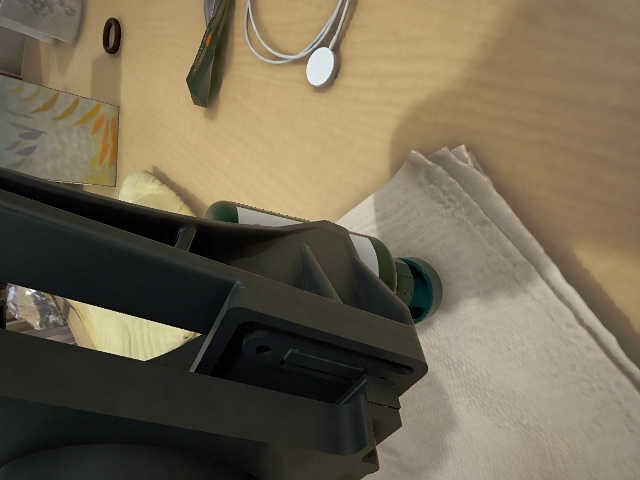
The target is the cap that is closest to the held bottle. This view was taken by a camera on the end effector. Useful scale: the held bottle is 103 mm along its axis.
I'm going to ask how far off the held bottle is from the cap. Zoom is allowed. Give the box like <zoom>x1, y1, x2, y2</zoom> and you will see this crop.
<zoom>330, 200, 480, 350</zoom>
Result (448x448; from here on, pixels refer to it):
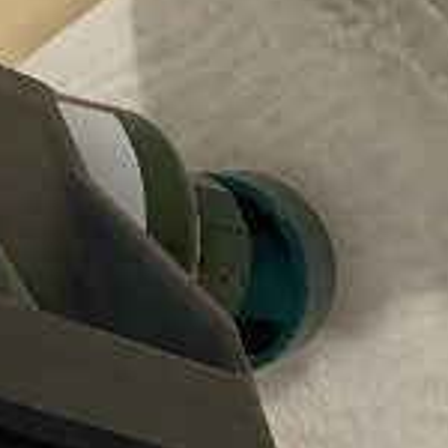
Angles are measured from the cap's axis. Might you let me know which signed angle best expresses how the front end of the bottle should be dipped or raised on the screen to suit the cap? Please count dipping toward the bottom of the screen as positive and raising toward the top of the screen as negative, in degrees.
-17°
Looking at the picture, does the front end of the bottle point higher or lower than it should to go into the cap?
lower
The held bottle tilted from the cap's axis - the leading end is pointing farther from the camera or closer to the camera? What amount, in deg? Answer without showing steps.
Closer, 18 degrees
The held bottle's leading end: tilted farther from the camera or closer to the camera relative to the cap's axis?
Closer
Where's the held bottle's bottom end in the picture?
(185, 263)
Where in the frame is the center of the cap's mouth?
(207, 274)
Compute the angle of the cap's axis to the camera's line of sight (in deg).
27 degrees
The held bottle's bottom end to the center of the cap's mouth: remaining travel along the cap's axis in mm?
8.8 mm
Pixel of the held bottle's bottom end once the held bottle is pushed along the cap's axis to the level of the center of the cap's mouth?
(207, 258)
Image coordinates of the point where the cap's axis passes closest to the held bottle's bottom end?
(185, 280)
